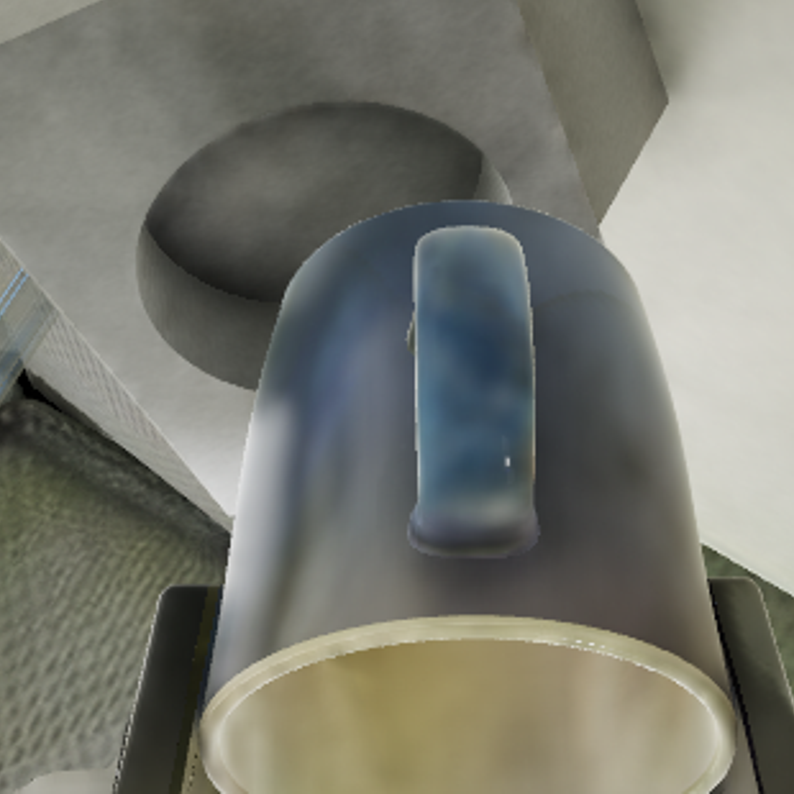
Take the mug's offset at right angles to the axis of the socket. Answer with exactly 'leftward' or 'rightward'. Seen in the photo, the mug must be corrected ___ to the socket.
leftward
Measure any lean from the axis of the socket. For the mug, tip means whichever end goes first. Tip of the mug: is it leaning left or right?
Right.
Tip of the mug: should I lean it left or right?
Left.
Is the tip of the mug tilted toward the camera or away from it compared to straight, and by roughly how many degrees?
Toward the camera, 3°
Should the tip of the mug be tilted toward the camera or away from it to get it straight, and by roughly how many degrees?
Away from the camera, 3°
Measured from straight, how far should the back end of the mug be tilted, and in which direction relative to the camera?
3°, toward the camera
